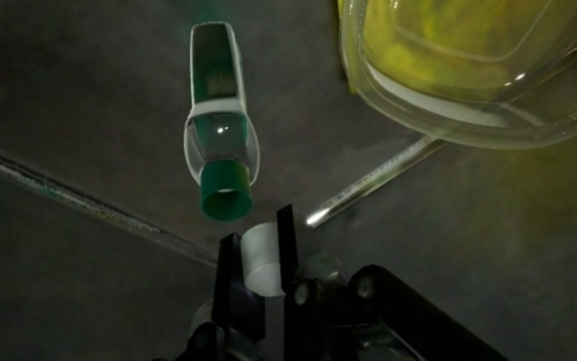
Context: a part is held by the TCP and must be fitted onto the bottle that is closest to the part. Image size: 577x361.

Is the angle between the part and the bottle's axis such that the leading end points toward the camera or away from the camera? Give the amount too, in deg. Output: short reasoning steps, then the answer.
If it were straight, the part would be seen about 54° from end-on
It's seen about 53° from end-on
Its rear end leans 54 - 53 = 1° toward the camera, so its leading end points away from the camera
So: 1° away
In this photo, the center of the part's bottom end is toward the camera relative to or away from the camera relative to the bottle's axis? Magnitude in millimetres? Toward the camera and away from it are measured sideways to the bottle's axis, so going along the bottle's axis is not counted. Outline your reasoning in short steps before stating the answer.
Leading end at [269, 240], bottle at [226, 205]
Gap along the axis ≈ 11.8 mm
Pushed straight on, it lands at [265, 217]
Its miss has a component of 17.0 px away from the camera
Scale that way ≈ 1.58 px/mm
Offset = 17.0 / 1.58 = 10.8 mm
So: 10.8 mm away
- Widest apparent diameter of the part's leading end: 57 px
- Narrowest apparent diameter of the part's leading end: 34 px
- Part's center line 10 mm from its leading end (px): [272, 261]
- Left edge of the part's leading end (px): [240, 244]
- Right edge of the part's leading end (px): [297, 236]
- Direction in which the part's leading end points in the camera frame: [-0.17, -0.69, 0.71]
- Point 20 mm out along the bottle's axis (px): [229, 246]
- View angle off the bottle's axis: 48°
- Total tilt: 1°
